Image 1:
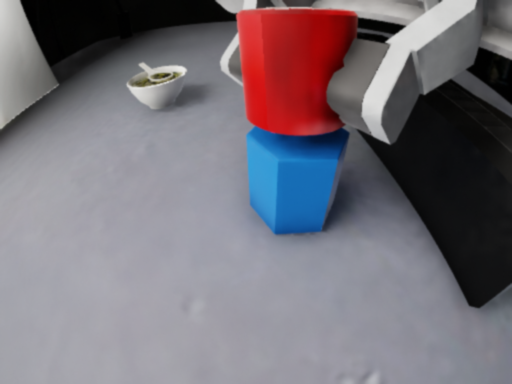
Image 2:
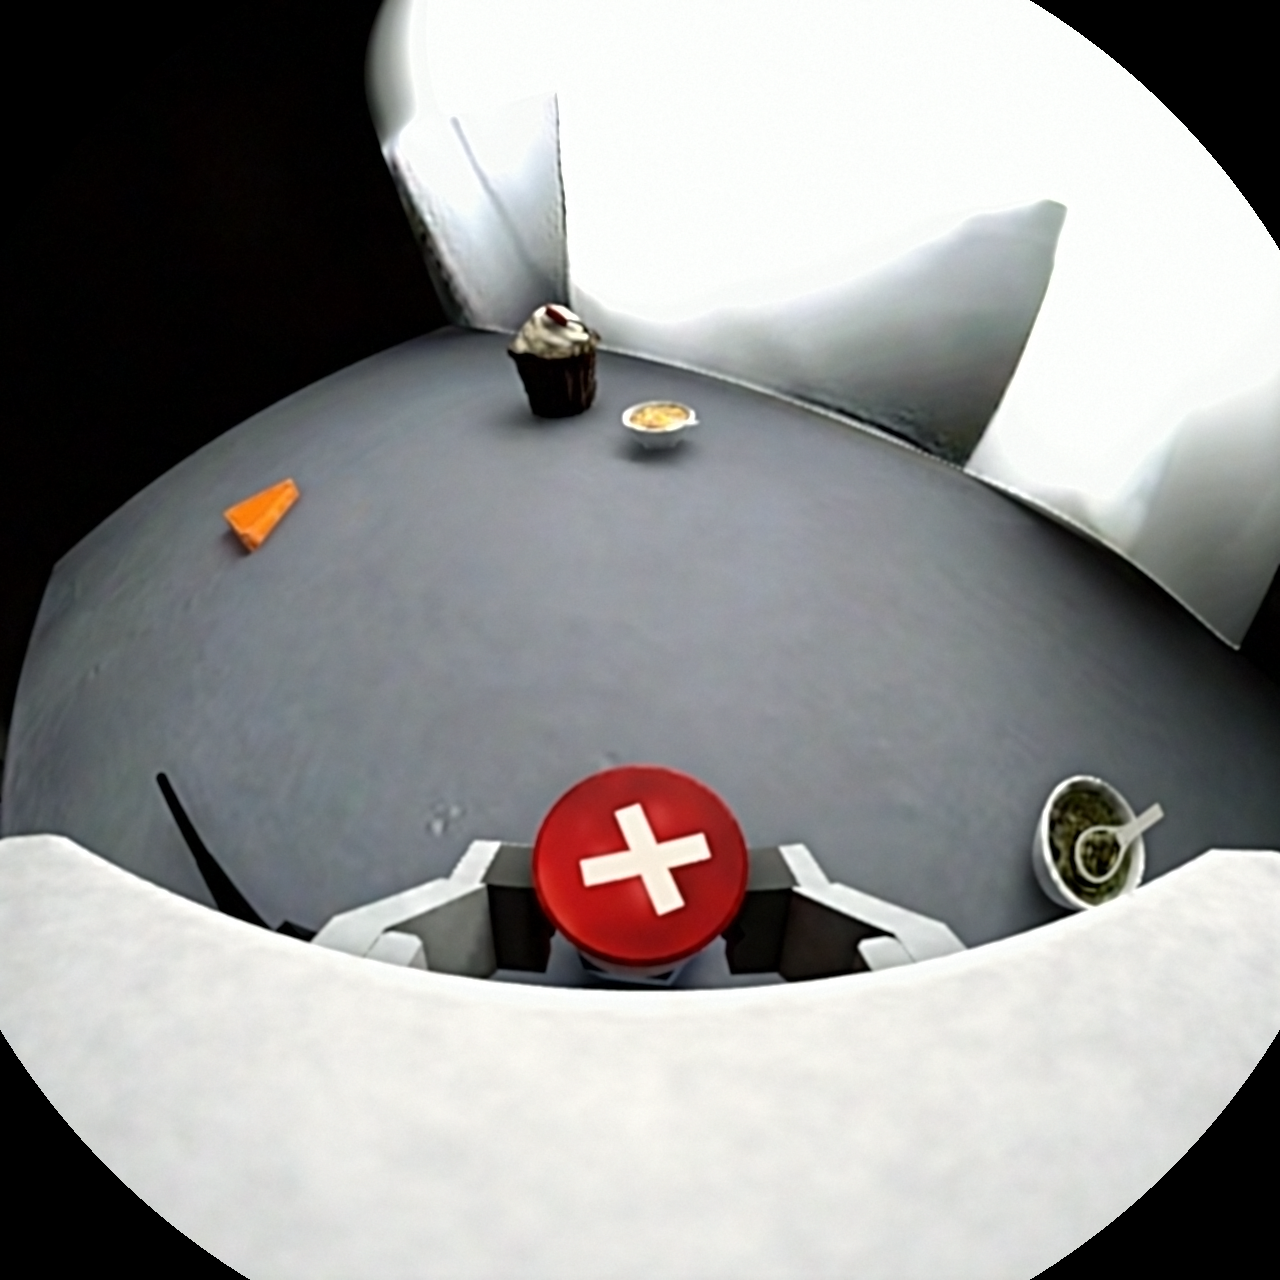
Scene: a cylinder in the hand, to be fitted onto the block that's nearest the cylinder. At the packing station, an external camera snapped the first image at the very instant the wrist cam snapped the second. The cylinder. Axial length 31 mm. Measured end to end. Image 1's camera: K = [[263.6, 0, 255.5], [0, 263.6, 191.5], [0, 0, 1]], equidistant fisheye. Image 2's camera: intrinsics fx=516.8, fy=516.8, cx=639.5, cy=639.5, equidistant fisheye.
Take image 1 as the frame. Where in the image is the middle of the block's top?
(299, 131)
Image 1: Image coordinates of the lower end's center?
(297, 113)
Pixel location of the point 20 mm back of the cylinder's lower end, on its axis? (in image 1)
(297, 46)
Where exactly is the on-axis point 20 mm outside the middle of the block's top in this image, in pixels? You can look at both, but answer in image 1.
(304, 69)
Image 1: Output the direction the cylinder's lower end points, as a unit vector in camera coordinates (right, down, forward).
[0.07, 0.76, 0.65]
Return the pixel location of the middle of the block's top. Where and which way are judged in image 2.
(634, 908)
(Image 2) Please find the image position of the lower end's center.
(638, 901)
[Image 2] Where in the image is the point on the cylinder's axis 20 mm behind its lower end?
(639, 876)
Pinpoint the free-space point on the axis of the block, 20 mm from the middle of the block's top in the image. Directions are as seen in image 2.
(626, 886)
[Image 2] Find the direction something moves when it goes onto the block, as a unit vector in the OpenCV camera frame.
[0.06, 0.65, 0.76]
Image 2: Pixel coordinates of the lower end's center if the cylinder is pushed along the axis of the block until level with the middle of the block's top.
(640, 907)
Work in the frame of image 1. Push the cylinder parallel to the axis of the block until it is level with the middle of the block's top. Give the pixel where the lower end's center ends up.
(296, 130)
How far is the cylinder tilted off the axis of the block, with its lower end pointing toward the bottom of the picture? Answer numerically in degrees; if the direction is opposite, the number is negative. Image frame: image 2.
0
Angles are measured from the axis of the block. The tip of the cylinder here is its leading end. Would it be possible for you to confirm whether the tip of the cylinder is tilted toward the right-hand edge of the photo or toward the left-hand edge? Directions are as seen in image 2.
It is tilted toward the left-hand edge.
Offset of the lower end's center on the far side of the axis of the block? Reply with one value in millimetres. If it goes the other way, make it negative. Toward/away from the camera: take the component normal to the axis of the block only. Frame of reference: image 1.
0.6
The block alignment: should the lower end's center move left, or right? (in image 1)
right
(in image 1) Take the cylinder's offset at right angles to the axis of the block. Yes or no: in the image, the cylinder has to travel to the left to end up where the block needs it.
No
